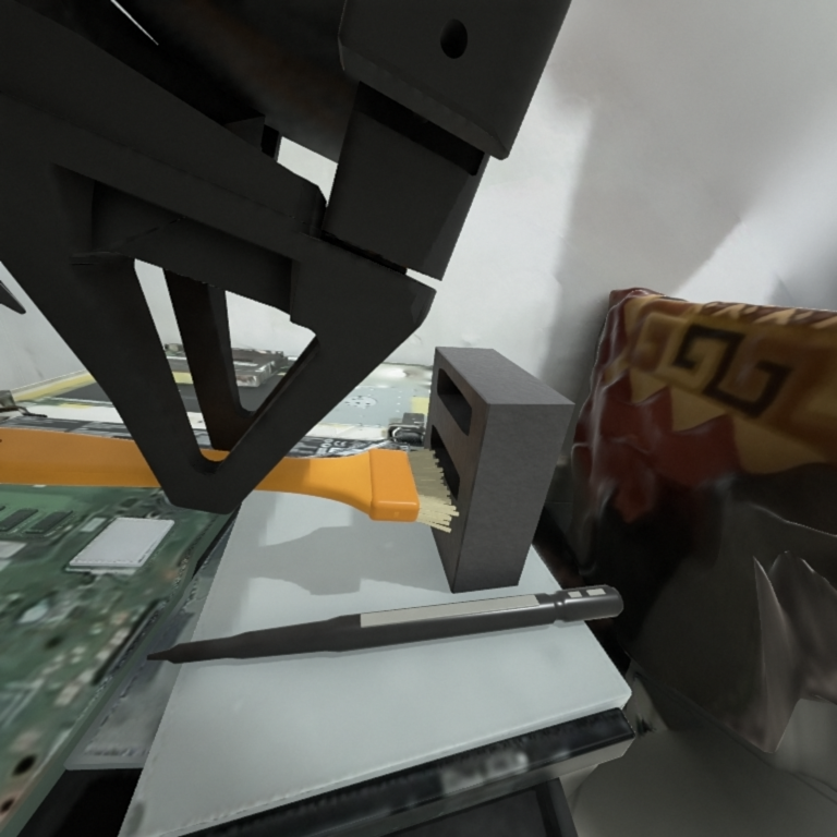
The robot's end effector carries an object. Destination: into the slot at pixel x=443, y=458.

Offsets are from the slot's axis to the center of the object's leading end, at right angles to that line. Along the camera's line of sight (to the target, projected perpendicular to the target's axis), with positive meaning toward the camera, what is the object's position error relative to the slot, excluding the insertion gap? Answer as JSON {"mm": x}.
{"mm": 10.5}
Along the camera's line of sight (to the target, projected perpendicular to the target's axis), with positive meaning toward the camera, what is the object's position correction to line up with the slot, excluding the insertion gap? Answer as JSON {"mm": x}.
{"mm": -10.5}
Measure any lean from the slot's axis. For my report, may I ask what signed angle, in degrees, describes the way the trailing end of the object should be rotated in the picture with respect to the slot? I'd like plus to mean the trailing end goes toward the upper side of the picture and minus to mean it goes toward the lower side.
-6.9°
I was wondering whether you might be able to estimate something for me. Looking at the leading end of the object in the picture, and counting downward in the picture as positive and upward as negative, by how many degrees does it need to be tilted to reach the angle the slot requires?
-6.9°
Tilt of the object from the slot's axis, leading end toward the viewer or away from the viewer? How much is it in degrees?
2.7° away
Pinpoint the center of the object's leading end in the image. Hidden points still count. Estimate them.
(443, 485)
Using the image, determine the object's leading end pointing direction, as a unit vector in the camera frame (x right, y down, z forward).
[0.96, 0.12, 0.24]
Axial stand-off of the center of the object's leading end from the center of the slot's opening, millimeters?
3.5 mm
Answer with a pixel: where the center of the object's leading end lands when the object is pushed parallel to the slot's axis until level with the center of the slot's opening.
(453, 485)
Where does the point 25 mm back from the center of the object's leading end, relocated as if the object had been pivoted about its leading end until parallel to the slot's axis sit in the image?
(370, 489)
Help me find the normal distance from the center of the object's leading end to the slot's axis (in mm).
14.3
